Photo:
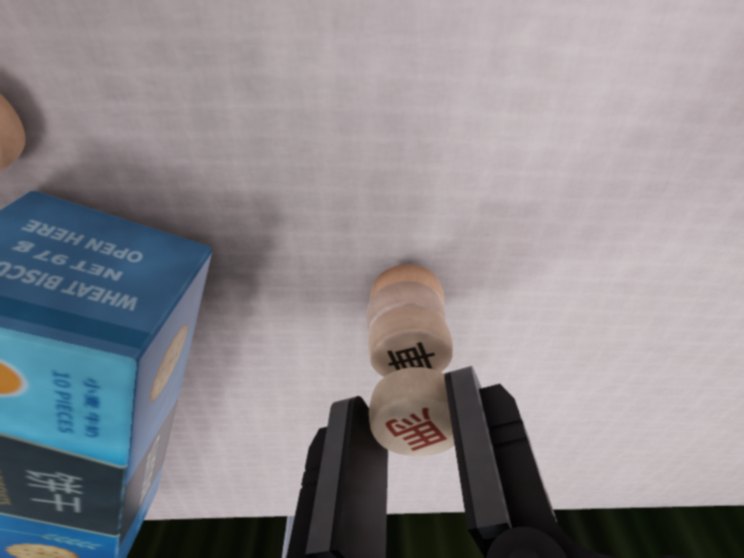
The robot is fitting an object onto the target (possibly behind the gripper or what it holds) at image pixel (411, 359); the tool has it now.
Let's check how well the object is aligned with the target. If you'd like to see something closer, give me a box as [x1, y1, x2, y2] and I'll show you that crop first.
[310, 320, 460, 470]
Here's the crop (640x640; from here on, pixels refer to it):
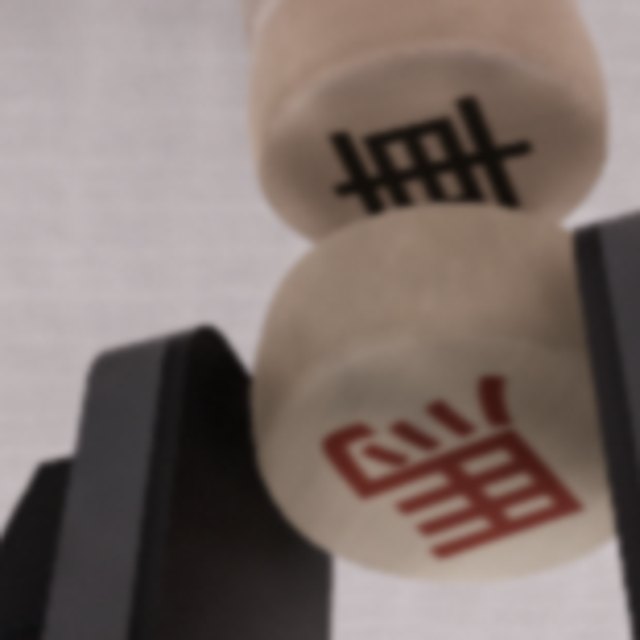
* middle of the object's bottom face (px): (452, 330)
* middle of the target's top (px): (432, 168)
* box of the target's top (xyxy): [254, 49, 611, 273]
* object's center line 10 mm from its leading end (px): (459, 463)
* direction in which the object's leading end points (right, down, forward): [0.05, -0.55, 0.83]
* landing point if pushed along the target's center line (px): (435, 192)
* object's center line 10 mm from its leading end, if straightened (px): (469, 475)

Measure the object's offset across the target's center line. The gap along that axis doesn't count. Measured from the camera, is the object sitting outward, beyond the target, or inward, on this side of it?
Outward

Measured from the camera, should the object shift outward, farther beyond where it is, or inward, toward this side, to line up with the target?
Inward

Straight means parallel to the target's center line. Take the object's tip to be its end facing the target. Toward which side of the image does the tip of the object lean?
Right

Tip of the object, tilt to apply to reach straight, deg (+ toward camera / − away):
8°

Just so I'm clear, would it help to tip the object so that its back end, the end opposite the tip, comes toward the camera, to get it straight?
No
